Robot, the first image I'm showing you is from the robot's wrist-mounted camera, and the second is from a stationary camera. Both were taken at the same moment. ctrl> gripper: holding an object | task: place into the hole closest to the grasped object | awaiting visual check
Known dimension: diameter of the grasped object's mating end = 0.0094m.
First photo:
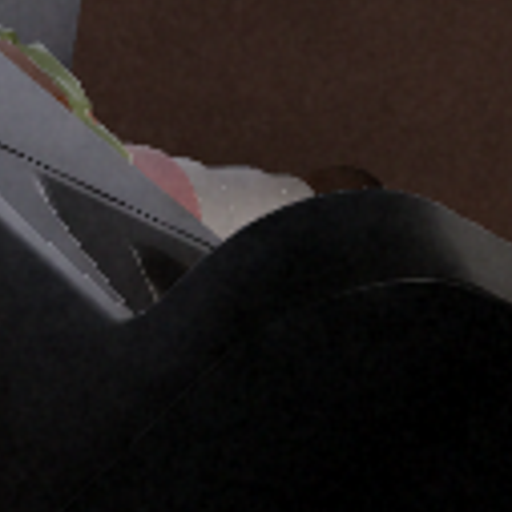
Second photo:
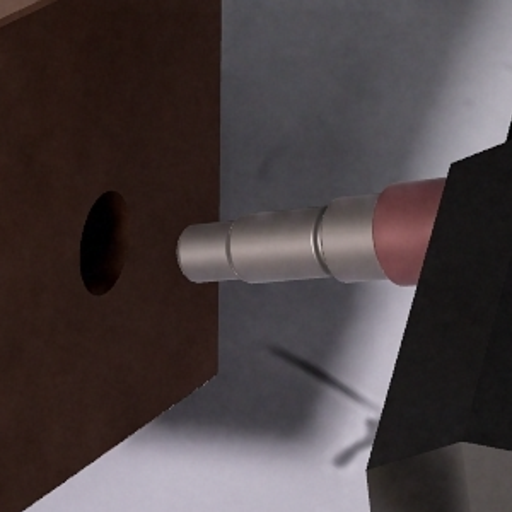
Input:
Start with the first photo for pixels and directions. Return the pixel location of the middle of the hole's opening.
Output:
(332, 234)
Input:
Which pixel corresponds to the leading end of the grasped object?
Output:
(286, 214)
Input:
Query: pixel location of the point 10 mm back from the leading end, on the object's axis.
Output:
(244, 217)
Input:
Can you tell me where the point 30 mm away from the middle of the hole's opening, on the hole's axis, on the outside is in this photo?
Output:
(187, 159)
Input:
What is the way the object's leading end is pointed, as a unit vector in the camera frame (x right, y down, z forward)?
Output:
[0.38, 0.13, 0.91]
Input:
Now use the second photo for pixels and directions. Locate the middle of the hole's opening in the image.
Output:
(105, 243)
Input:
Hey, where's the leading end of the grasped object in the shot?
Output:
(189, 254)
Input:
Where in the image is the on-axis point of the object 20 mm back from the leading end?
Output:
(314, 242)
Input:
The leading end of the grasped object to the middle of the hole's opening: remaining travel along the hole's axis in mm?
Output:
14.3 mm
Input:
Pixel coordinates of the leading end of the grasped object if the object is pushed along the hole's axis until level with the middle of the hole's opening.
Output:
(96, 238)
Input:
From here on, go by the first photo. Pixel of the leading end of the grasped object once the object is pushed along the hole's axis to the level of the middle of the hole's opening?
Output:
(351, 247)
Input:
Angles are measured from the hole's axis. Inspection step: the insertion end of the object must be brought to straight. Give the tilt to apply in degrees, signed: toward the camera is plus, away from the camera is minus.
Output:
11°
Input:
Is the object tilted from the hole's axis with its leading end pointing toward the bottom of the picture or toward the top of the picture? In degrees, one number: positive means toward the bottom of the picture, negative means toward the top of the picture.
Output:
-11
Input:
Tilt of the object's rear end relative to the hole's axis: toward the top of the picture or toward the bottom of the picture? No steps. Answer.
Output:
down
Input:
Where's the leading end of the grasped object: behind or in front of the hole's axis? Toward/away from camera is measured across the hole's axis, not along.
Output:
in front
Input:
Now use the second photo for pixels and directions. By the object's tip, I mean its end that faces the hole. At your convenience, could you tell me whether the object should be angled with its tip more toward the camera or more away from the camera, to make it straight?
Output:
Toward
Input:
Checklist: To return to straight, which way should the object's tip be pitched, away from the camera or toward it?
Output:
The tip should be pitched 10° toward the camera.
